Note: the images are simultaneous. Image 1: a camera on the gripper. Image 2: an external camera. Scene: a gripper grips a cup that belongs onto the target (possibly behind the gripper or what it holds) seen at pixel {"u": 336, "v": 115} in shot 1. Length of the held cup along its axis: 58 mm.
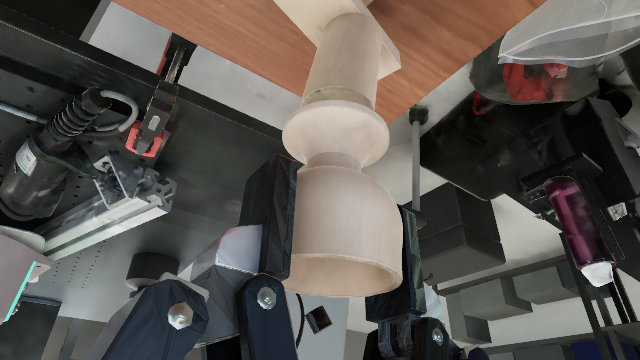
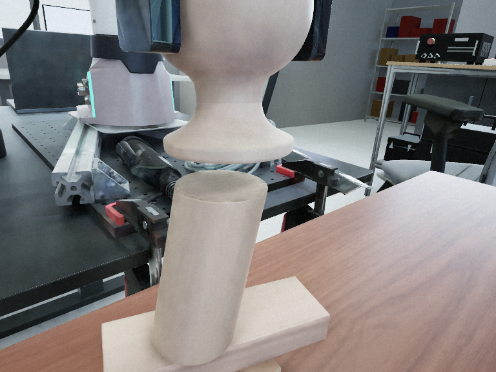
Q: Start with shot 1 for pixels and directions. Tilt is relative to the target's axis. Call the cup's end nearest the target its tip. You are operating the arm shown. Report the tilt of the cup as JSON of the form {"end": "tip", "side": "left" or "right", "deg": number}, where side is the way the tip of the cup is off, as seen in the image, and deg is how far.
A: {"end": "tip", "side": "right", "deg": 2}
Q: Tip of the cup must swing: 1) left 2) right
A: 1
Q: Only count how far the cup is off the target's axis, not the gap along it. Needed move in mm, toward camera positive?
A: -2.2 mm
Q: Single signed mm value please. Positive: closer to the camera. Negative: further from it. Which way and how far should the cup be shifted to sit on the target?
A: -2.2
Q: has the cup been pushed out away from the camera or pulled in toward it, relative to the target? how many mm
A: pulled in toward the camera, 2.2 mm
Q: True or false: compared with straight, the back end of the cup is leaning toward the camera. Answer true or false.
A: false
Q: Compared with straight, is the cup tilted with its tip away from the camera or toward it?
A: It's tilted with its tip toward the camera.
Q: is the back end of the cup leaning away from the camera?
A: yes
